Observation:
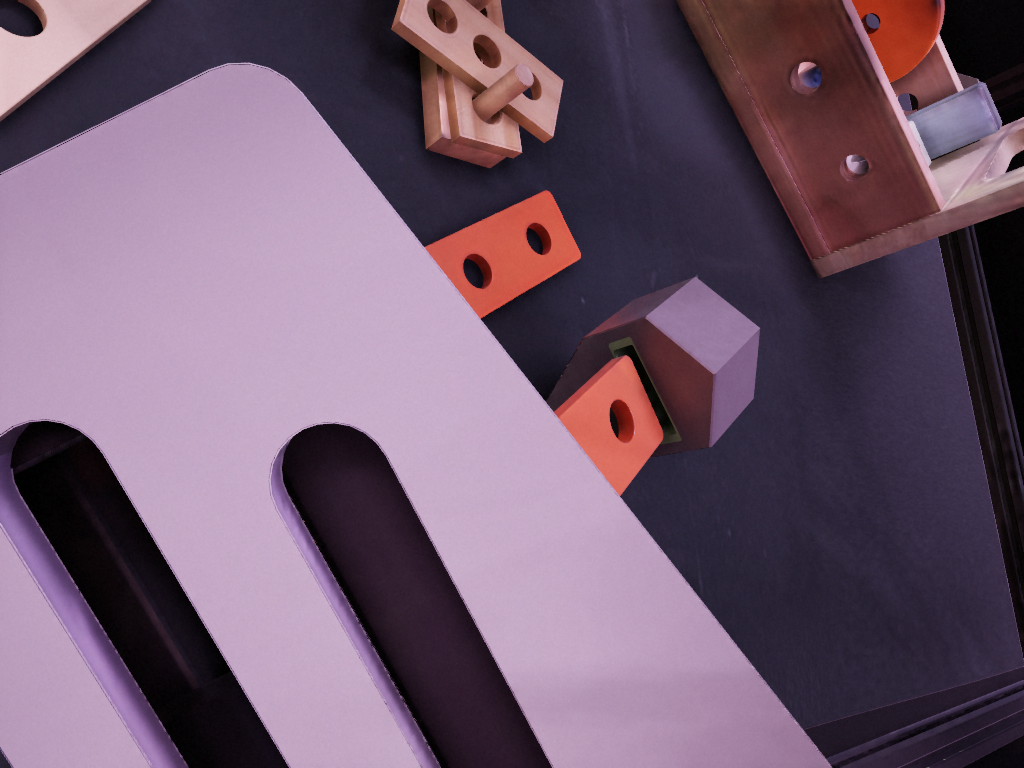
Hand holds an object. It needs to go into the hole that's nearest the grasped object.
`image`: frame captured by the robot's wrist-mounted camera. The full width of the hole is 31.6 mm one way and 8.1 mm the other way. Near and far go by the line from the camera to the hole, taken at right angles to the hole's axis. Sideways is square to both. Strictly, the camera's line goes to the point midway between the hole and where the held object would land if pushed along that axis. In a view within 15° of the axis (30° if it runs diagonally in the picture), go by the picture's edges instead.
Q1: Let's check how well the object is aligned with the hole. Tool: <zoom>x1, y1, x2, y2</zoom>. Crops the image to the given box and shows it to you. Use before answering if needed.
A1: <zoom>490, 300, 730, 540</zoom>
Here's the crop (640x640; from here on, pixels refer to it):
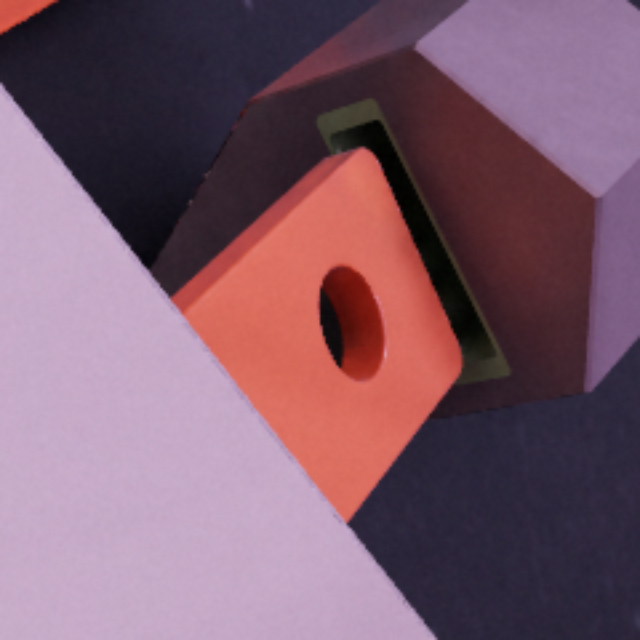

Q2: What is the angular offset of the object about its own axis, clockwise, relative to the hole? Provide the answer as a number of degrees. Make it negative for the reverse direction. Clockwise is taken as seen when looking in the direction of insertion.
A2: 3

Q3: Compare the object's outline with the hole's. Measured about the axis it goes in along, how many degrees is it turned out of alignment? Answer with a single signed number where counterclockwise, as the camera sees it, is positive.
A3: -3 degrees

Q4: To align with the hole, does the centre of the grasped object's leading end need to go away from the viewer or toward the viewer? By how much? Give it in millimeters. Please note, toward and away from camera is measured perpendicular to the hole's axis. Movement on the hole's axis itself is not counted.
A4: 2 mm away

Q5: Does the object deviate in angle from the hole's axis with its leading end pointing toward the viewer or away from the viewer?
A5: Away
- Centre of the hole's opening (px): (412, 245)
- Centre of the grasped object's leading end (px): (398, 257)
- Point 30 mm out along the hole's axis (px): (274, 374)
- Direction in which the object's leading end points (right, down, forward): [0.51, -0.40, 0.76]
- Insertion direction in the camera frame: [0.60, -0.45, 0.66]

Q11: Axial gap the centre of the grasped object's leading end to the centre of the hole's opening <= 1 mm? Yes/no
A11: No
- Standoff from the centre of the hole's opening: 5 mm
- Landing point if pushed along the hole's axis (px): (421, 236)
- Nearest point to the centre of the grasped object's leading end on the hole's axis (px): (389, 267)
